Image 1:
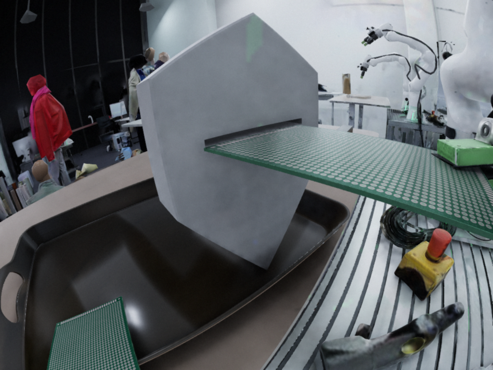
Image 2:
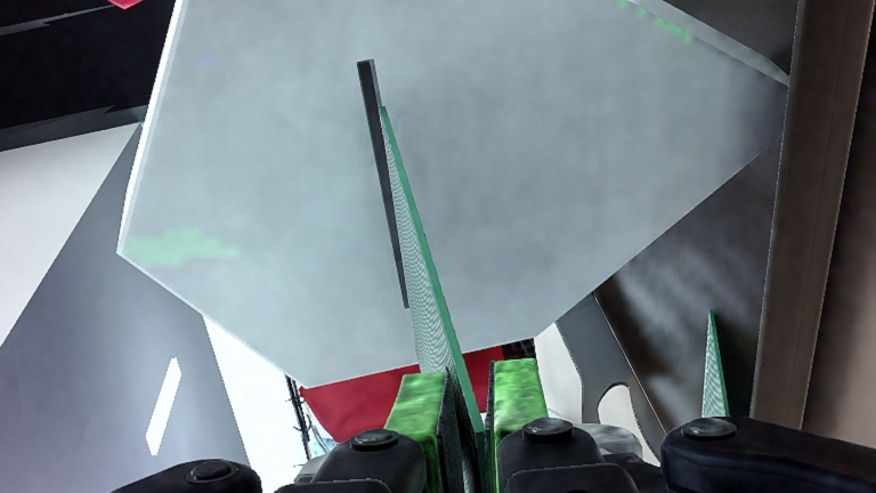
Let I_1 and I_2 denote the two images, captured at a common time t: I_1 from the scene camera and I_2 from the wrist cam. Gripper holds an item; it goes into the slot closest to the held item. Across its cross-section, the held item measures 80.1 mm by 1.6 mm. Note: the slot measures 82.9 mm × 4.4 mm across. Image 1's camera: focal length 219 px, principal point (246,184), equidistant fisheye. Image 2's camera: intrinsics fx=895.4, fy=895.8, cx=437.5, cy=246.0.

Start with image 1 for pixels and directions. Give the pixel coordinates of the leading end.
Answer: (261,134)

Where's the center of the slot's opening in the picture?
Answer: (262,129)

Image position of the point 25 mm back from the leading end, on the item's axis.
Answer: (297,140)

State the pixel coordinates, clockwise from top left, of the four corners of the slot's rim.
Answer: (204,139), (301,118), (301,123), (205,147)

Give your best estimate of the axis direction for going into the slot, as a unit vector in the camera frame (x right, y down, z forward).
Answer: [-0.63, -0.30, 0.72]

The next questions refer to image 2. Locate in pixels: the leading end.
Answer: (401,239)

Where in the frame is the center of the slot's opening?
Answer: (390,196)

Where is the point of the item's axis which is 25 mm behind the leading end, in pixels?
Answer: (415,289)

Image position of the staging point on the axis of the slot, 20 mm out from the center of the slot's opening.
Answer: (401,237)

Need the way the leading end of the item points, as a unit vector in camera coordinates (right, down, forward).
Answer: [-0.17, -0.51, 0.84]

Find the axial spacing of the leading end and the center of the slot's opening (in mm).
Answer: 8.9 mm

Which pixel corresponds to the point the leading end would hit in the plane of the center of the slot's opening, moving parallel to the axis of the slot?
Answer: (397,221)

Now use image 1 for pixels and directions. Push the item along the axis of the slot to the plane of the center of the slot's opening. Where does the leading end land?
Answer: (251,132)

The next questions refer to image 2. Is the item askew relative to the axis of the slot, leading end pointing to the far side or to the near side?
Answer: Far side

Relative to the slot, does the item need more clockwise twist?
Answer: No.

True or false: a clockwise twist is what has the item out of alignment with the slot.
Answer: True

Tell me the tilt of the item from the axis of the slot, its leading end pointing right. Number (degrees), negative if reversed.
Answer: 0.2

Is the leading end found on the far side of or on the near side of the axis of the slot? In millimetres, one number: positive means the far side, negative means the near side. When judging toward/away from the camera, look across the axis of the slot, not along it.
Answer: 8.9
